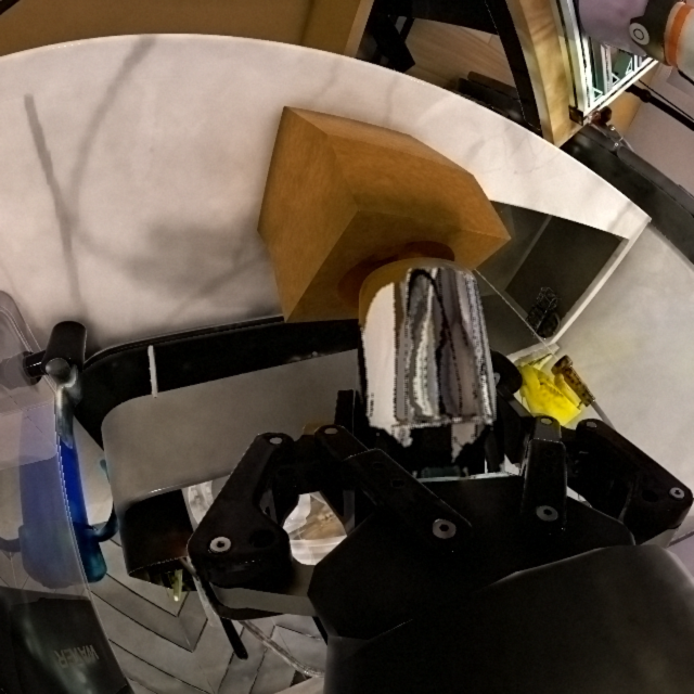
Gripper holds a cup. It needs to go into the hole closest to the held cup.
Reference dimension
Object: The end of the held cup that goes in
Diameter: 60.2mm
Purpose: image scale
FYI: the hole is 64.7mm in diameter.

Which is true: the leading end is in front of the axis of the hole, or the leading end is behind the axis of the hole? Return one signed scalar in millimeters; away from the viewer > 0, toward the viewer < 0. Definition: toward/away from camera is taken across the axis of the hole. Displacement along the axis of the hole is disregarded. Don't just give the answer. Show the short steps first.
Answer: Leading end at [418, 282], hole at [396, 278]
Gap along the axis ≈ 8.4 mm
Pushed straight in, it lands at [412, 267]
Its miss has a component of 4.7 px toward the viewer
Scale that way ≈ 0.86 px/mm
Offset = 4.7 / 0.86 = 5.5 mm
So: -5.5

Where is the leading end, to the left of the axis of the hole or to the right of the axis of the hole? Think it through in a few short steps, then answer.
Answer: Leading end at [418, 282], hole at [396, 278]
Gap along the axis ≈ 8.4 mm
Pushed straight in, it lands at [412, 267]
Its miss has a component of 18.5 px to the right
Scale that way ≈ 1.96 px/mm
Offset = 18.5 / 1.96 = 9.4 mm
So: Right

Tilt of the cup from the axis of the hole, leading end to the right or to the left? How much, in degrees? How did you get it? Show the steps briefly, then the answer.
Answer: Leading end at [418, 282]
50 mm back along its center line: [425, 383]
If it were straight, that would be at [454, 378]
The difference has a component of 29.3 px to the left
At about 2.21 px/mm, that's 29.3 / 2.21 = 13.3 mm
Its rear end leans asin(13.3 / 50) = 15° that way, so its leading end points to the right
So: 15 degrees right
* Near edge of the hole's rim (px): [383, 249]
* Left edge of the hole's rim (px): [339, 301]
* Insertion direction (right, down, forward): [-0.27, -0.92, 0.30]
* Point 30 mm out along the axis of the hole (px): [416, 331]
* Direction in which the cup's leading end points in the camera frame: [-0.01, -0.97, 0.26]
